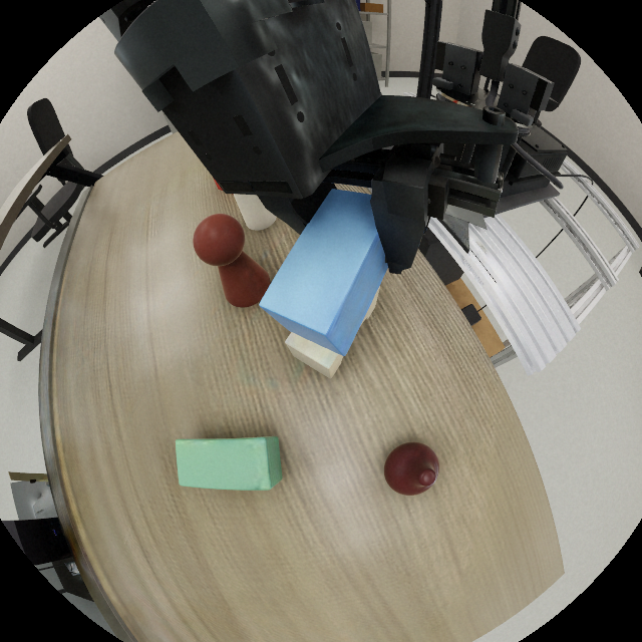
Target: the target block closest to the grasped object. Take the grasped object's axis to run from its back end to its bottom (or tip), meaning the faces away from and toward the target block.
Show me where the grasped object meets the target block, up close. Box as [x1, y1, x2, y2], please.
[200, 210, 440, 450]
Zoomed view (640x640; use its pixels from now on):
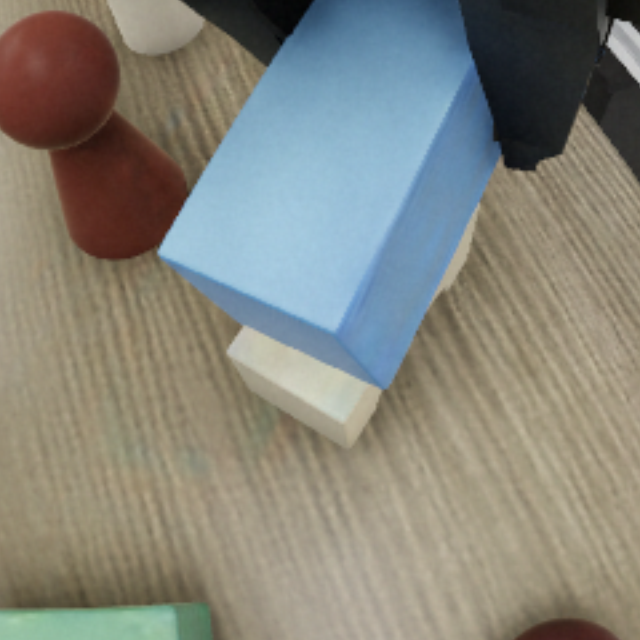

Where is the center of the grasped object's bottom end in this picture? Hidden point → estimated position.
(389, 199)

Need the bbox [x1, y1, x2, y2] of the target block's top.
[222, 144, 483, 426]

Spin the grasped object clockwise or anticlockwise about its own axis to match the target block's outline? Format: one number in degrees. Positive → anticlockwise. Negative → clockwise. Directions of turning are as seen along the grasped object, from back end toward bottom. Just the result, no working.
-3

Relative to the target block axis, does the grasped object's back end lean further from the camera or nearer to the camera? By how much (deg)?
Nearer, 1°

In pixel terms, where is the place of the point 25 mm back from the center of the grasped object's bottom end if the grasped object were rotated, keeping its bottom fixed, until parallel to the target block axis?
(391, 105)

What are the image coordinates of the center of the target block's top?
(359, 272)

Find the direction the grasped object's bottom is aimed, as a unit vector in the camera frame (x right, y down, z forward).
[0.31, 0.35, 0.88]

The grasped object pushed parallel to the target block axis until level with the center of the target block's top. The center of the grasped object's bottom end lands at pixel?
(387, 287)

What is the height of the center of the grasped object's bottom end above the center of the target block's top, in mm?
35.9 mm

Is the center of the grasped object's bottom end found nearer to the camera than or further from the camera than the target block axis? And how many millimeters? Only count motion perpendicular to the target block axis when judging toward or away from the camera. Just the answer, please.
Nearer, 3.5 mm

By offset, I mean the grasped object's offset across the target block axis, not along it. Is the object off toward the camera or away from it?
toward

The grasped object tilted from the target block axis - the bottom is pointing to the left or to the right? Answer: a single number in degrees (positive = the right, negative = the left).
14

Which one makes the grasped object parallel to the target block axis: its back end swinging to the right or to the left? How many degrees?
Right, 14°

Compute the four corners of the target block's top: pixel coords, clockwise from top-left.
(370, 144), (483, 199), (344, 426), (222, 351)

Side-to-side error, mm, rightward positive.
6.1 mm

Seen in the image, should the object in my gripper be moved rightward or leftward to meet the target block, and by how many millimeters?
Leftward, 6.1 mm

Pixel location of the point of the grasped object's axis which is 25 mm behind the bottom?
(348, 113)

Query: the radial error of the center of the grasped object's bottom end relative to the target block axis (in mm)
7.0 mm
